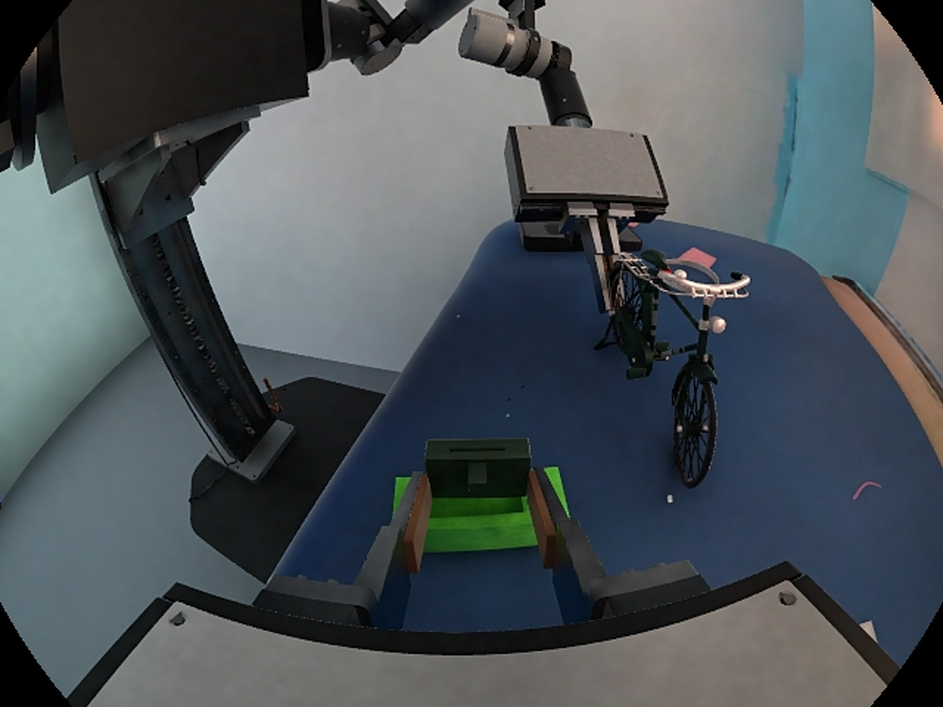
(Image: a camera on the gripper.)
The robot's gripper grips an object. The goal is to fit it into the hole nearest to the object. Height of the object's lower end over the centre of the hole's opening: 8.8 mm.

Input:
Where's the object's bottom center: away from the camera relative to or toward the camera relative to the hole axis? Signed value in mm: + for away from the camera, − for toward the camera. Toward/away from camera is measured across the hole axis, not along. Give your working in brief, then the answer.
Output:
Bottom at (479, 486), hole at (475, 499)
Gap along the axis ≈ 8.8 mm
Pushed straight in, it lands at (479, 495)
Its miss has a component of 3.7 px away from the camera
Scale that way ≈ 1.82 px/mm
Offset = 3.7 / 1.82 = 2.0 mm
Answer: 2.0
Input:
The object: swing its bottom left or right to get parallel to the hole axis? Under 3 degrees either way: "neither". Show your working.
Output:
Bottom at (479, 486)
30 mm back along its center line: (477, 447)
If it were straight, that would be at (477, 447)
The difference has a component of 0.3 px right
At about 2.57 px/mm, that's 0.3 / 2.57 = 0.1 mm
Its rear end leans asin(0.1 / 30) = 0° that way
Answer: neither
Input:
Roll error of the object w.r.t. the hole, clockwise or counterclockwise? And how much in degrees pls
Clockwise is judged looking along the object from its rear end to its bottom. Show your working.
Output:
Across its bottom, its midline runs from (432, 486) to (526, 484)
Matched to the hole, that would run from (432, 488) to (525, 482)
So it's rolled about 3° clockwise
Answer: 3 degrees clockwise
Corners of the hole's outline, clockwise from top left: (426, 486), (522, 479), (527, 511), (425, 518)
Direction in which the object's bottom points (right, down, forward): [0.04, 0.78, 0.62]
